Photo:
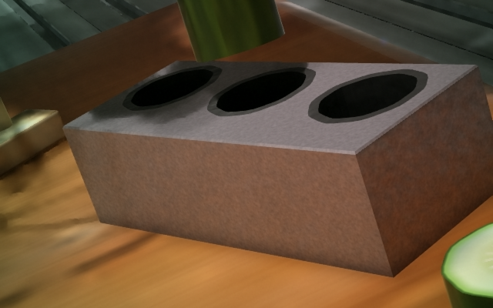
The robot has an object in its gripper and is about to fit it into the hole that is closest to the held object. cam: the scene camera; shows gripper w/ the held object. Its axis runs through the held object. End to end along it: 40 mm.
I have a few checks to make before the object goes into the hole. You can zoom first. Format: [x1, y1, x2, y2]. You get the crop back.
[150, 0, 360, 210]
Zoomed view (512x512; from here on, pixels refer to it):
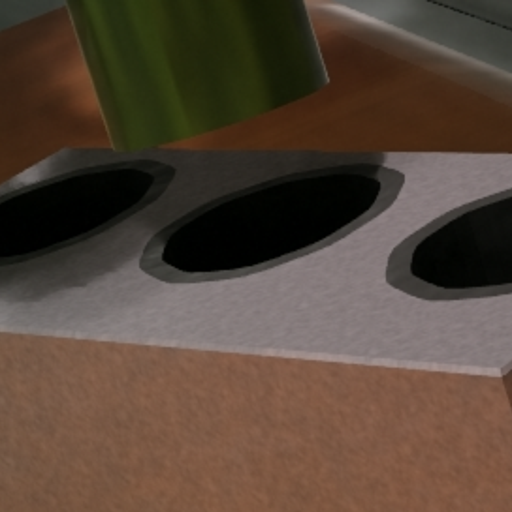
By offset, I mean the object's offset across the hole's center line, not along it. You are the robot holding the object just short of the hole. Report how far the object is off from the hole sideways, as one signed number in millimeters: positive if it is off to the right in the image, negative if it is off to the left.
-2 mm
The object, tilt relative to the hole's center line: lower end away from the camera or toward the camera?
toward
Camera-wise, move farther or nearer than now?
Nearer
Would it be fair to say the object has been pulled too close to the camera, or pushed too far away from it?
pushed
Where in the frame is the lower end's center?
[219, 116]
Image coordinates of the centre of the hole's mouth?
[269, 221]
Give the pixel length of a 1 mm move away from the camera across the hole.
2.5
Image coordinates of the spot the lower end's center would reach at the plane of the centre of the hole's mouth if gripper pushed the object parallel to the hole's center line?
[254, 219]
